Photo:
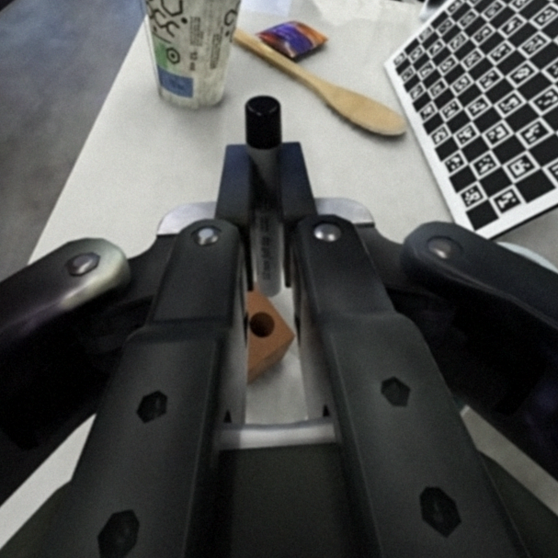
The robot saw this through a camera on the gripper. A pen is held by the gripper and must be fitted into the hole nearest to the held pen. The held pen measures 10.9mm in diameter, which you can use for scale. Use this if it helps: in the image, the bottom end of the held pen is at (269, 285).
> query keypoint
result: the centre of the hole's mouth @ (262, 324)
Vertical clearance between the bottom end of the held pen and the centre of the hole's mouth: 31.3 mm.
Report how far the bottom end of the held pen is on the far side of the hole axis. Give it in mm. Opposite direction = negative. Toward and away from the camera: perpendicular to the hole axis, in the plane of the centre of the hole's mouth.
3

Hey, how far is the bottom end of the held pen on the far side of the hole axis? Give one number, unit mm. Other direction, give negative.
3

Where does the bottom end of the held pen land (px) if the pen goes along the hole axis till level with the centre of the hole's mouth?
(258, 316)

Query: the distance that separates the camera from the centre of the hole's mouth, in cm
18.2 cm

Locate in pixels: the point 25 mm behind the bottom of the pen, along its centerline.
(268, 252)

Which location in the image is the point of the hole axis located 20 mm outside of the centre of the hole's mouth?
(269, 305)

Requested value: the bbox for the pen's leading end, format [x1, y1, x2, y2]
[256, 273, 282, 297]

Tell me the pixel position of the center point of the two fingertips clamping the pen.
(265, 173)

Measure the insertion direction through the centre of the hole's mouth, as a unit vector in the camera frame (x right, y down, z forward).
[-0.20, 0.68, 0.71]

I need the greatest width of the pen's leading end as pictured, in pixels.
26

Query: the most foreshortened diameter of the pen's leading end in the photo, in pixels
23

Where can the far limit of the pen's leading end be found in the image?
(273, 274)

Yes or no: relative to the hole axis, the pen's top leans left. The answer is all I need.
Yes

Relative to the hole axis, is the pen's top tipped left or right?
Left

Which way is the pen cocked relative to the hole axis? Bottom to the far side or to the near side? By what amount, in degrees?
4° to the far side

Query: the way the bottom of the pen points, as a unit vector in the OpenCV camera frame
[-0.01, 0.69, 0.72]

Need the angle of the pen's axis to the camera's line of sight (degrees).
29

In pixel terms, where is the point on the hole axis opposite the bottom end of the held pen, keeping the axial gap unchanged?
(273, 293)
